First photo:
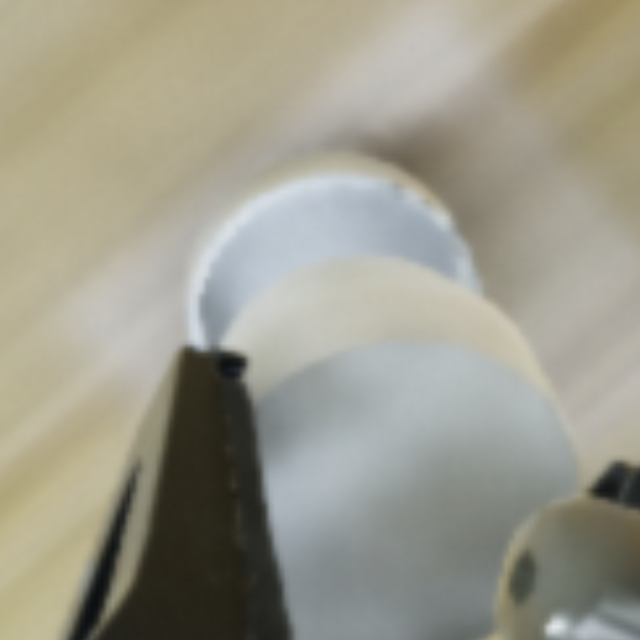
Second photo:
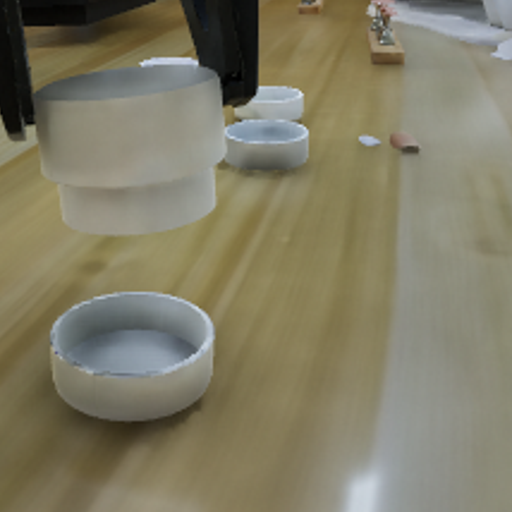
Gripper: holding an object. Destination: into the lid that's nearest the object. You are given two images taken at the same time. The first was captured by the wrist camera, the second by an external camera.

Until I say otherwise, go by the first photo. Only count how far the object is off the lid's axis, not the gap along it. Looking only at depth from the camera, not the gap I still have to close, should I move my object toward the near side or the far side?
Toward the far side.
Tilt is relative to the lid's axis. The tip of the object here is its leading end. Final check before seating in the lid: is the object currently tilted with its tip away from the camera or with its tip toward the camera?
It is tilted with its tip 4.7° toward the camera.
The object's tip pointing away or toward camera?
toward
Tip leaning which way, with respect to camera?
Toward the camera.
